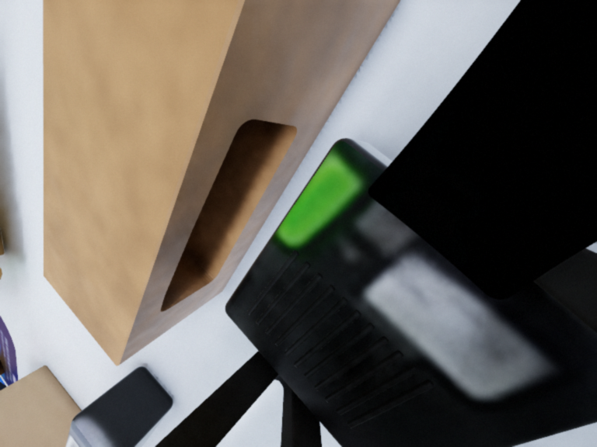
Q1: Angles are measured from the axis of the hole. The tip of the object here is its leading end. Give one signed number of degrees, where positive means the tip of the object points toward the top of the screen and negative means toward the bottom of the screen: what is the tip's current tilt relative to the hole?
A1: 2.2
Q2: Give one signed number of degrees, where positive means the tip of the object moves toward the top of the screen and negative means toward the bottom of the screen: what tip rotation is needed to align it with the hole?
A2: -2.2
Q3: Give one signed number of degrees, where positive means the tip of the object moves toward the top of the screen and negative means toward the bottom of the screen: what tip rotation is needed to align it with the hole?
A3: -2.2
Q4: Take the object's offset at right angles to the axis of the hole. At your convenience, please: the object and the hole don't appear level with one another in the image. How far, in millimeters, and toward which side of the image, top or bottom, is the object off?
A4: Toward the top, 12.5 mm
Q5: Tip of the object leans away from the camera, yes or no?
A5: Yes
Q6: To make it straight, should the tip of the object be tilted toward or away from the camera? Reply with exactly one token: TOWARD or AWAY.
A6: TOWARD
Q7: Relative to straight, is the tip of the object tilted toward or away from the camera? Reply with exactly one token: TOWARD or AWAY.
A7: AWAY
